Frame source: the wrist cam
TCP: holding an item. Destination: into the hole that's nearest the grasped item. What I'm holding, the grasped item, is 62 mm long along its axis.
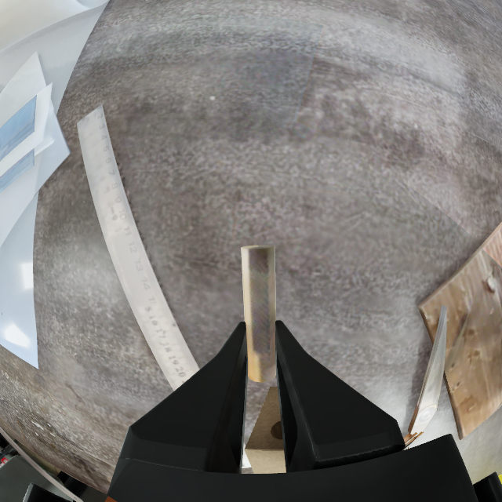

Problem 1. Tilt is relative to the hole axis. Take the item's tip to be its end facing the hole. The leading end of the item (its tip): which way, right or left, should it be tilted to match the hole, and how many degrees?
Right, 10°
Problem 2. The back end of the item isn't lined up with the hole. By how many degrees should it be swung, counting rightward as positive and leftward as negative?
-10°
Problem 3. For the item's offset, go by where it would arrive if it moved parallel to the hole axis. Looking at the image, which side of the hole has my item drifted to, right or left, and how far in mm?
Left, 5 mm
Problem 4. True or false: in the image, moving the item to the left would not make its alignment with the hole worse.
False
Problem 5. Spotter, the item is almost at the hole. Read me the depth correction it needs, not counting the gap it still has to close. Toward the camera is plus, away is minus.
+9 mm
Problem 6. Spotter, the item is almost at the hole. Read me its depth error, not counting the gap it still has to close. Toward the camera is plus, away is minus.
-9 mm
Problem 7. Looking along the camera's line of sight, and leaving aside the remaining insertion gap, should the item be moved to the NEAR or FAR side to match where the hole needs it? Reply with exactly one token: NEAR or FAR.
NEAR
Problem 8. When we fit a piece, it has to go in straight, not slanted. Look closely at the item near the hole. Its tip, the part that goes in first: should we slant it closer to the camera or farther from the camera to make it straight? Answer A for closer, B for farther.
A
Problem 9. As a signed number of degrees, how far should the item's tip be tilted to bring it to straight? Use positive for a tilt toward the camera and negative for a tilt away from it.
+6°
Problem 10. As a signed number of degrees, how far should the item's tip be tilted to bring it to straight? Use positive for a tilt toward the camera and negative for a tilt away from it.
+6°
